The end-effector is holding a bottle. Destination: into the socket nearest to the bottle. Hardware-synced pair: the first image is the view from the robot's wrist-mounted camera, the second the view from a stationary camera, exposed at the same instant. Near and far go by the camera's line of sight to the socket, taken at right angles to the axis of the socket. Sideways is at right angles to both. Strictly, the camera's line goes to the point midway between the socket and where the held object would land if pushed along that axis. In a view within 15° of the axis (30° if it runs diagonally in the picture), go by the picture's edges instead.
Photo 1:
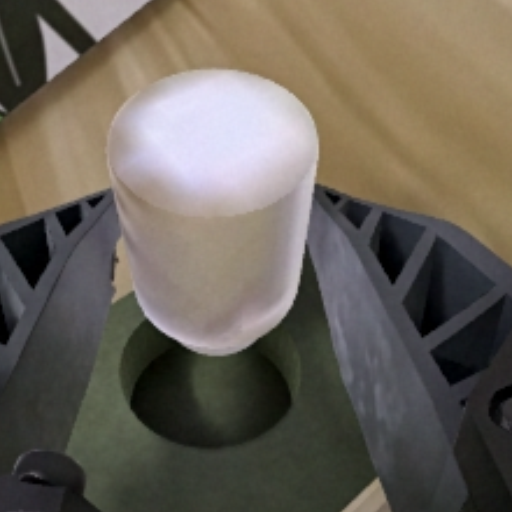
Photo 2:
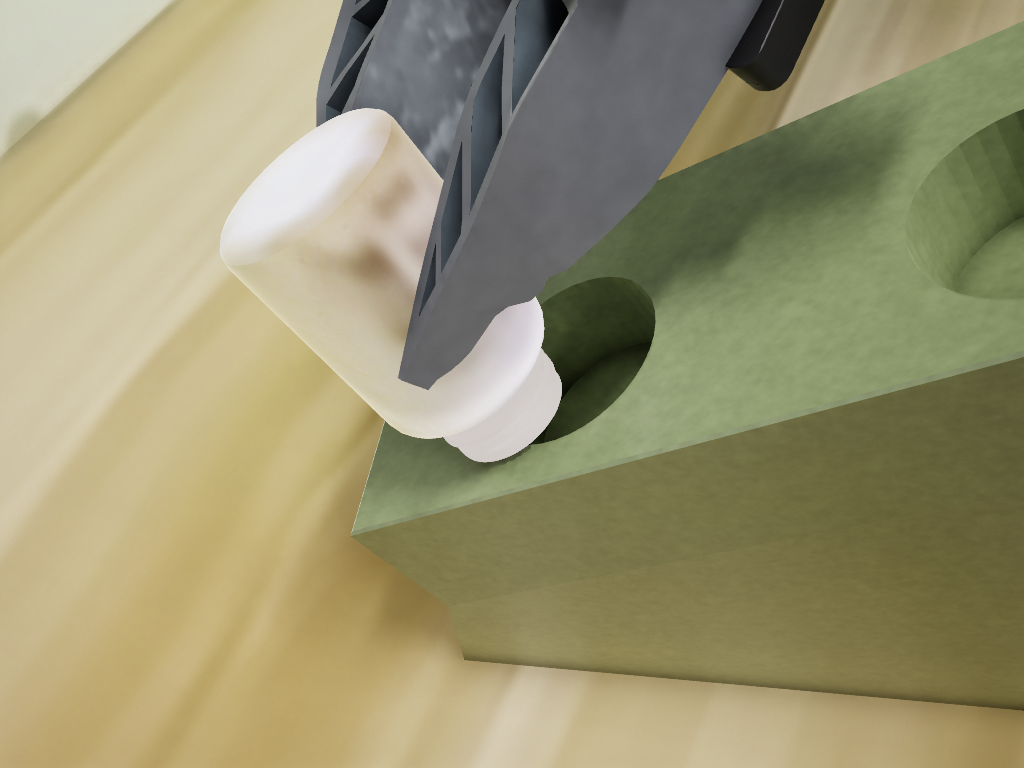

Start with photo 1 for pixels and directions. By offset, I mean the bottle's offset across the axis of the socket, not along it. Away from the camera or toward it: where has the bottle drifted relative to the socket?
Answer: Away from it
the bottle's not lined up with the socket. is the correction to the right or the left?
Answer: to the left
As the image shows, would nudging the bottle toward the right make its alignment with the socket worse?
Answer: Yes
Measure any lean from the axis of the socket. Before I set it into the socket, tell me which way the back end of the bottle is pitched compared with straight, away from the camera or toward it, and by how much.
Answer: Toward the camera by 3°
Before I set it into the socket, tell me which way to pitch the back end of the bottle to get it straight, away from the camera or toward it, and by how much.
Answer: Away from the camera by 3°
